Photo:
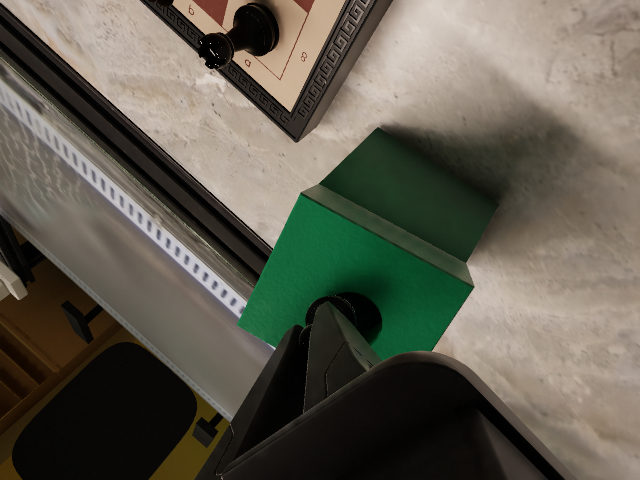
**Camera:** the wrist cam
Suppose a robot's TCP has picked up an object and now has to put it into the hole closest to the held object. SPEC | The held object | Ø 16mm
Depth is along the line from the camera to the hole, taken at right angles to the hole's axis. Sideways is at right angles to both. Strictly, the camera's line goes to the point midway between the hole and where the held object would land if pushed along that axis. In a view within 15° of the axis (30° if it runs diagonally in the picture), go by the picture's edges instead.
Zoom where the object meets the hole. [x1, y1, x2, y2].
[240, 190, 420, 370]
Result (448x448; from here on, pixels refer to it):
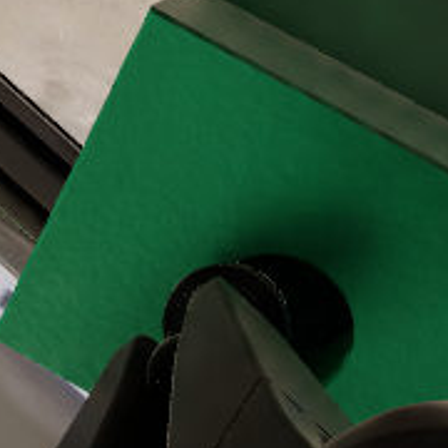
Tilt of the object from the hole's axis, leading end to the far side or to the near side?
far side
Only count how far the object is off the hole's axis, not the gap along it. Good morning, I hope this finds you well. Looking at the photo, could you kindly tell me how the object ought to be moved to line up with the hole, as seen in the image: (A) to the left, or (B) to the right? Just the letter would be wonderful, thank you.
B
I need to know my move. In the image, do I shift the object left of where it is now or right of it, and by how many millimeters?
Right of it, 5.3 mm
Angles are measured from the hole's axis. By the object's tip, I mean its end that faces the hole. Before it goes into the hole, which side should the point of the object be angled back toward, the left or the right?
It should be angled back toward the left.
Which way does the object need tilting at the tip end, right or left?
Left
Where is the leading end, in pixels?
[233, 318]
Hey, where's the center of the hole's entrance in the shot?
[275, 328]
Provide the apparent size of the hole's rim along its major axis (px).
159 px
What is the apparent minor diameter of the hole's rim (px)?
143 px
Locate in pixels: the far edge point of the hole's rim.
[247, 393]
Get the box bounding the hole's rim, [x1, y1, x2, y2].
[198, 253, 354, 400]
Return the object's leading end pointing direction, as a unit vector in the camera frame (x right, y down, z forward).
[0.28, -0.11, 0.95]
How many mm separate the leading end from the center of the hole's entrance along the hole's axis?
1.9 mm
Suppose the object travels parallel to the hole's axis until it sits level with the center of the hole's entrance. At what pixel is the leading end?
[236, 312]
